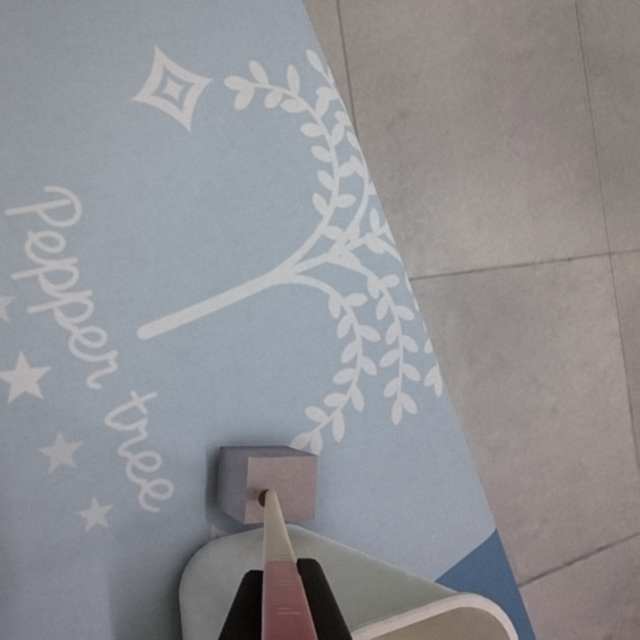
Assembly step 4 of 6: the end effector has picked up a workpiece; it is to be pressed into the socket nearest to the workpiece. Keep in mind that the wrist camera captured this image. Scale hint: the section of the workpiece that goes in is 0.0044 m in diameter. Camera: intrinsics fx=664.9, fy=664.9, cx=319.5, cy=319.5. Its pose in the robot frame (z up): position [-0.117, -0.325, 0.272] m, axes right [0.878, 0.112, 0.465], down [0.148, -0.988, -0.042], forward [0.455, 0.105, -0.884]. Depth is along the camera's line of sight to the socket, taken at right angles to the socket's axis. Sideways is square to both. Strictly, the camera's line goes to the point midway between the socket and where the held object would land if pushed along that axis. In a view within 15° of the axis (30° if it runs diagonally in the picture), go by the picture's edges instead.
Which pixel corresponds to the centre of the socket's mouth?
(266, 498)

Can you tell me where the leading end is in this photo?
(270, 495)

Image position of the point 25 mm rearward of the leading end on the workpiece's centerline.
(271, 501)

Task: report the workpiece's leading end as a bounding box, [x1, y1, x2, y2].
[265, 489, 276, 500]

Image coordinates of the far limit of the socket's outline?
(273, 501)

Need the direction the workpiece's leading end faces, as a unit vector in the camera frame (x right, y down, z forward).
[-0.08, 0.17, 0.98]

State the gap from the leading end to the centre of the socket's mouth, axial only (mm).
4

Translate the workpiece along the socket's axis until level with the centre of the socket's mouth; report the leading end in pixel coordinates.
(266, 493)

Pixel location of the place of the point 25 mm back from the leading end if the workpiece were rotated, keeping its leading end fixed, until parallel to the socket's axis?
(299, 509)

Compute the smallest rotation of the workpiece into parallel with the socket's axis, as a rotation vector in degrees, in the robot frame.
[5, 24, 0]

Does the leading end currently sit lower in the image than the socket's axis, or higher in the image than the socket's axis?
higher

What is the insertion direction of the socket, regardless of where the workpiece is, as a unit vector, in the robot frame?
[0.00, 0.00, -1.00]

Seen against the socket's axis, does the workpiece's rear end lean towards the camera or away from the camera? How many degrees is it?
24° towards

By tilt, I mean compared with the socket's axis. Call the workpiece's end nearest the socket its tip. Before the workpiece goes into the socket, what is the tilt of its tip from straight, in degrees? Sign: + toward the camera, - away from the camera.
-24°

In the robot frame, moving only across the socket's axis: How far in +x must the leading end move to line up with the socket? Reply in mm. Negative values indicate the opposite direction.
0

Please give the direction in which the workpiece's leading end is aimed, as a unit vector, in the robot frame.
[0.40, -0.08, -0.91]

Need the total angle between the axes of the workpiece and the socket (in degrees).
24
